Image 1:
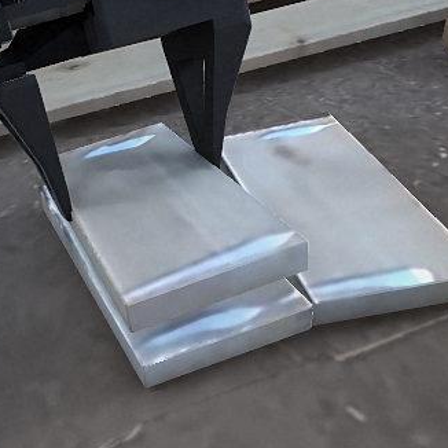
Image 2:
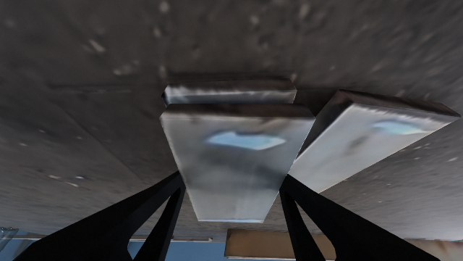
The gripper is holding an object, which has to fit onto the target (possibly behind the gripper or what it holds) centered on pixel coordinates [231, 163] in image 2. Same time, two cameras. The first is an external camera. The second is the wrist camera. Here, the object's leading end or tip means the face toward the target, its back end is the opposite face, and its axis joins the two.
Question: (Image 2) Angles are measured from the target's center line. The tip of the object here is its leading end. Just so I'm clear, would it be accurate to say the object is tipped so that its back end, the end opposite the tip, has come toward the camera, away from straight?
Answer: Yes
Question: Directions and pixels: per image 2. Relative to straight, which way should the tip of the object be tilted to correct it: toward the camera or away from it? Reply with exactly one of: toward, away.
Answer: toward
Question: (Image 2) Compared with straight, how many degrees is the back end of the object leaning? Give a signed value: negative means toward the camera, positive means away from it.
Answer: -6.7°
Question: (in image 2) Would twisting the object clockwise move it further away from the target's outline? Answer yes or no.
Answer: Yes
